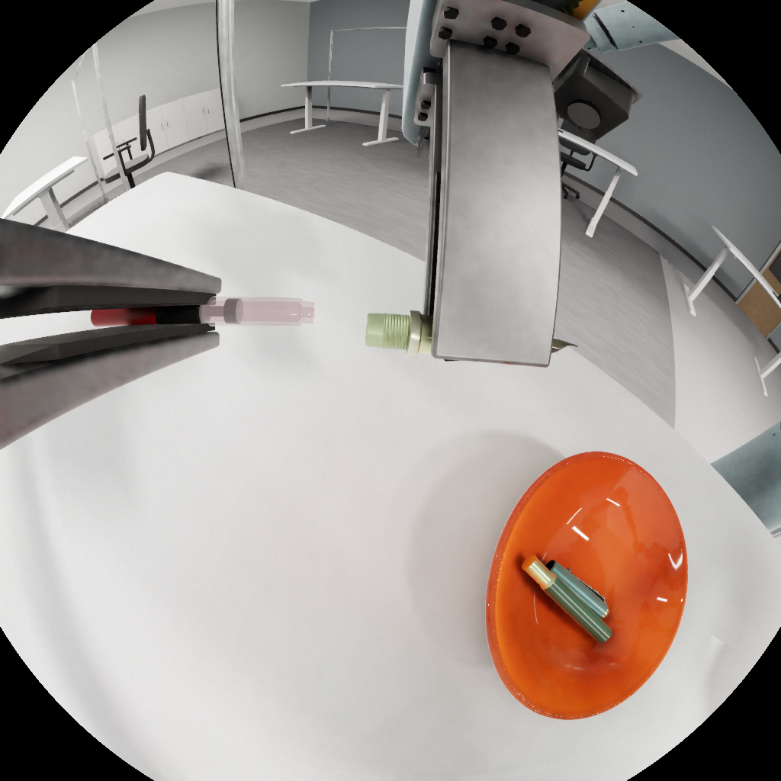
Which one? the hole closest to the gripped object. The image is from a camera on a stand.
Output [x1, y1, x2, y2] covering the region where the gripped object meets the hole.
[230, 210, 440, 420]
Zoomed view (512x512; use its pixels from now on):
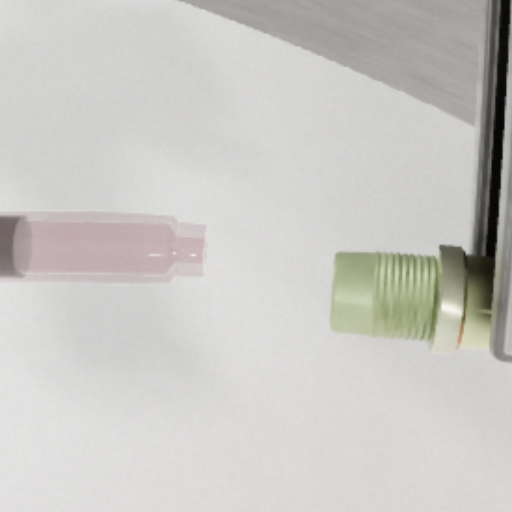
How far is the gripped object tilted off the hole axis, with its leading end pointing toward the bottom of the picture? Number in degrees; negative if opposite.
0
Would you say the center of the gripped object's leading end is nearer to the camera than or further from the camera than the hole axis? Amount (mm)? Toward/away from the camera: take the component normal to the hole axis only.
Hard to tell from this view: somewhere between 11.0 mm nearer and 11.0 mm further. A closer look or another angle would help.
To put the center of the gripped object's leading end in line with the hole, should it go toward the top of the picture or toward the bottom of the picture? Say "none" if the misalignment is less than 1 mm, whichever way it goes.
Down
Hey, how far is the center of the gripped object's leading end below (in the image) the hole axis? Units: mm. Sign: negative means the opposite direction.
-3.5
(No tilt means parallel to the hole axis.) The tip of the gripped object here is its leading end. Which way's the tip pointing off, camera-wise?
Away from the camera.
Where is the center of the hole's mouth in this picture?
(332, 291)
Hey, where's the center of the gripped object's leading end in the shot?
(206, 251)
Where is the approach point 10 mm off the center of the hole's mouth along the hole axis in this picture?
(235, 286)
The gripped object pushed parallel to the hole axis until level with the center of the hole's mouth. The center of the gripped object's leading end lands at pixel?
(334, 257)
